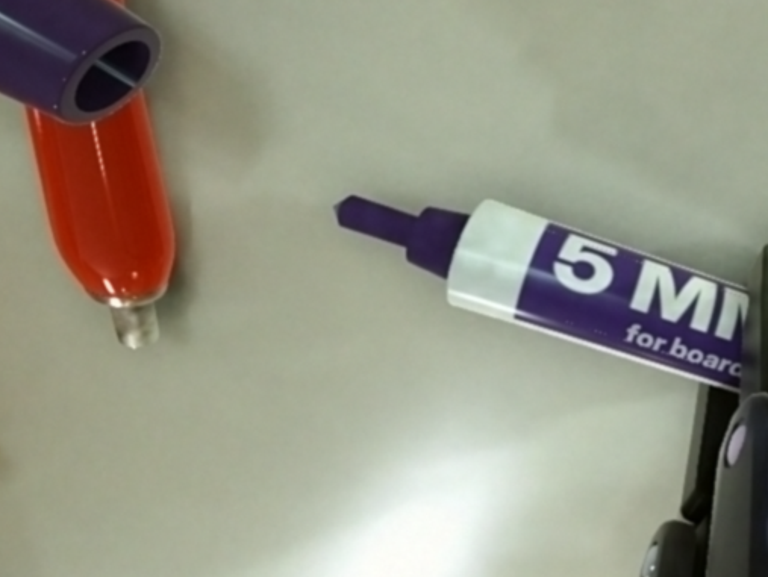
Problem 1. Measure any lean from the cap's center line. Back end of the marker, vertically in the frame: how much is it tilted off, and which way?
12.7°, up
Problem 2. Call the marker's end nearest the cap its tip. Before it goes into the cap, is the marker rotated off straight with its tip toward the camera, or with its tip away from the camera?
It's rotated with its tip away from the camera.
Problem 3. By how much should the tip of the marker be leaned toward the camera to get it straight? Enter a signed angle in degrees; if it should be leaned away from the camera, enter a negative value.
17.3°
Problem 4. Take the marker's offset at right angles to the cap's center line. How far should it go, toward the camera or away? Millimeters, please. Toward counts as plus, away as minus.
-3.6 mm
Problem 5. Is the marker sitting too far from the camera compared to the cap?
No
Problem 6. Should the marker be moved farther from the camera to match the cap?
Yes
